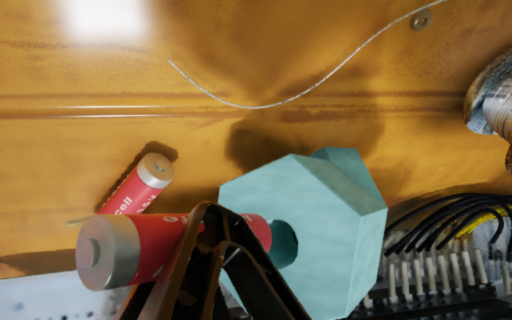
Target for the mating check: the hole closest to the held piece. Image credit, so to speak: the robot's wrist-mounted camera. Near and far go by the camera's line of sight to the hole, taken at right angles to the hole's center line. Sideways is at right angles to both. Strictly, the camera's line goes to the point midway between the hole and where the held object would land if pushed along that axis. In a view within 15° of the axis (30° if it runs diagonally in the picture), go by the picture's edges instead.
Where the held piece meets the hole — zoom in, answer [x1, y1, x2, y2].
[80, 60, 340, 320]
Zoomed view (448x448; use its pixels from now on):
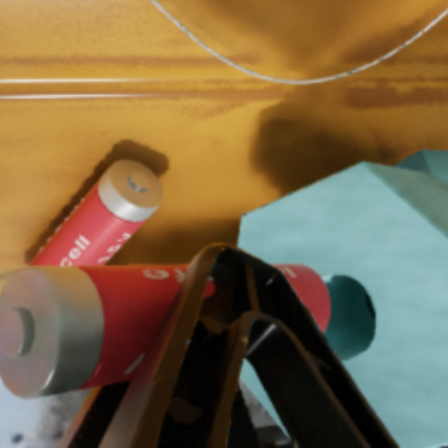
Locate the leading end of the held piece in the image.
[300, 304]
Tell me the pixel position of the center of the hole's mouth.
[337, 316]
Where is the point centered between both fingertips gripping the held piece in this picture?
[207, 296]
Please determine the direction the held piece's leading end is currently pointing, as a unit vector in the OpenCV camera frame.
[0.60, 0.12, 0.79]
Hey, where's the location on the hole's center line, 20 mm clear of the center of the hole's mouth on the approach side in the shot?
[282, 334]
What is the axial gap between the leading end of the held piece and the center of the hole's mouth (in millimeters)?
12.0
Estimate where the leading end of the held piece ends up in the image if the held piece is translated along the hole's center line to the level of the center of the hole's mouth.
[331, 296]
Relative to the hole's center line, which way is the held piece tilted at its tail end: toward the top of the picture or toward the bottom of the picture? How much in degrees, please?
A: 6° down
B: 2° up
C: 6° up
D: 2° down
C
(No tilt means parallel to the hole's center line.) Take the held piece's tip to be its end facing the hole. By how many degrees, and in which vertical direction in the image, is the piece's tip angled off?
6° down
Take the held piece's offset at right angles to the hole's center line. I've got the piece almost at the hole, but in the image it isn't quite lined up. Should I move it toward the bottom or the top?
bottom
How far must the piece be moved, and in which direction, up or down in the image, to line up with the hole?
3.9 mm down
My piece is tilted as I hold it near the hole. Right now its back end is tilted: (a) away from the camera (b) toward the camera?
a
